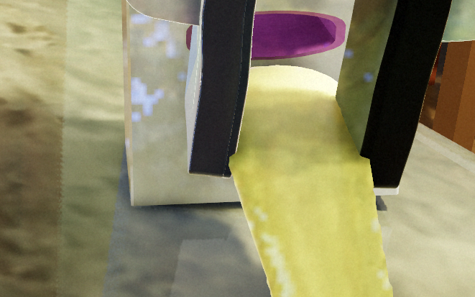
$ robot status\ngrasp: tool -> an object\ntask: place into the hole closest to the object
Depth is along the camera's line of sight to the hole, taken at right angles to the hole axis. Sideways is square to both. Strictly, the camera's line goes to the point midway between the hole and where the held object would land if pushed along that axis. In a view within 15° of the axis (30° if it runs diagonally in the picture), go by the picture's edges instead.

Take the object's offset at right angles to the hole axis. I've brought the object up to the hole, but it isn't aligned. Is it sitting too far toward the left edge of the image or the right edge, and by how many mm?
The left edge, 2.1 mm

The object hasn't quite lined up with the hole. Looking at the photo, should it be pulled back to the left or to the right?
It should be pulled back to the right.

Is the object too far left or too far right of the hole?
left

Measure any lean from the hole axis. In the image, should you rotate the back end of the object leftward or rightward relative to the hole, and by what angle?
Rightward, 2°

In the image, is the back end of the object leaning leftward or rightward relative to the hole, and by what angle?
Leftward, 2°

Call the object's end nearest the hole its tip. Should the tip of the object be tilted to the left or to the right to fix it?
The tip should be tilted to the left.

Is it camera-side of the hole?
No.

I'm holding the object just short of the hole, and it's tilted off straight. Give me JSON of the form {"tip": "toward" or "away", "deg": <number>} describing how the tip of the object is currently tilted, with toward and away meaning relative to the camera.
{"tip": "away", "deg": 3}
